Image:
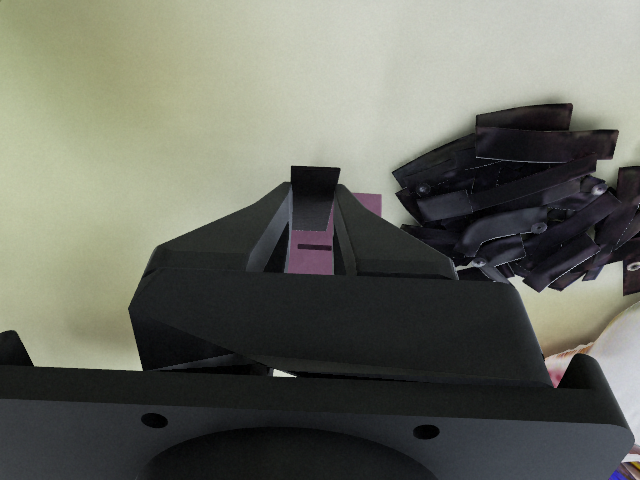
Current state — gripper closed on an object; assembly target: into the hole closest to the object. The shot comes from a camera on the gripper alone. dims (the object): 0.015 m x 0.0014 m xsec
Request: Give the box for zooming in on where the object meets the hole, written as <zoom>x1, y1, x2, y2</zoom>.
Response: <zoom>260, 180, 360, 280</zoom>
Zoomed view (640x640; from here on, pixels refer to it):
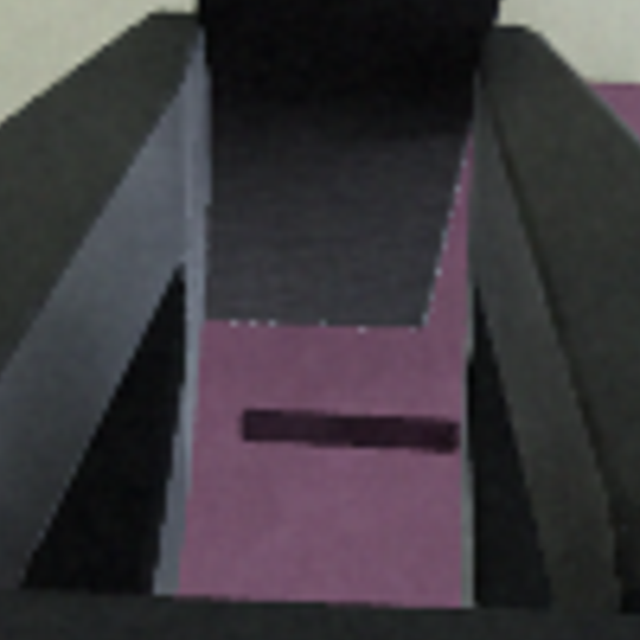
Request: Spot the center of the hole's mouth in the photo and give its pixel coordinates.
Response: (350, 430)
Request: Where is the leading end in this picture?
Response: (308, 316)
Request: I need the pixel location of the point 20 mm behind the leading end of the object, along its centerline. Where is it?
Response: (322, 206)
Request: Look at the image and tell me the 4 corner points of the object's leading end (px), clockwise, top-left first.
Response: (190, 302), (426, 310), (426, 331), (189, 323)
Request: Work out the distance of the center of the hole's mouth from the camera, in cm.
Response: 24.0 cm
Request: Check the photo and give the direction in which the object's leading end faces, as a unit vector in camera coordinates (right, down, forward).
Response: [-0.06, 0.30, 0.95]
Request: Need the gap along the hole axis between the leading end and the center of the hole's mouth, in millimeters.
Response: 30.2
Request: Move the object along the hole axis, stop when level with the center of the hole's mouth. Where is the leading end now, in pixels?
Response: (298, 449)
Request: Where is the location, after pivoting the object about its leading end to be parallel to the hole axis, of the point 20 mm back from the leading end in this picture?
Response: (316, 206)
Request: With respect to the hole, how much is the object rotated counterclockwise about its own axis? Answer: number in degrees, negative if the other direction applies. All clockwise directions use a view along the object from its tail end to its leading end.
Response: 1
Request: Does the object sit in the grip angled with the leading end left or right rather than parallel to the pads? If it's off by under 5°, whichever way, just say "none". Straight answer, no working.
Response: none
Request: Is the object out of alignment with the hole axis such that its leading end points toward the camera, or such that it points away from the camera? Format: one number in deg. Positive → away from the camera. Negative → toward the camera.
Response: 0
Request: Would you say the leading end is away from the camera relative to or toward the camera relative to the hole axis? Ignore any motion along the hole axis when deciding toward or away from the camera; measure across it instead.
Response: Toward
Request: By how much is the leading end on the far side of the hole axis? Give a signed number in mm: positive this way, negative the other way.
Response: -1.8
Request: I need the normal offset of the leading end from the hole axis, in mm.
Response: 4.0
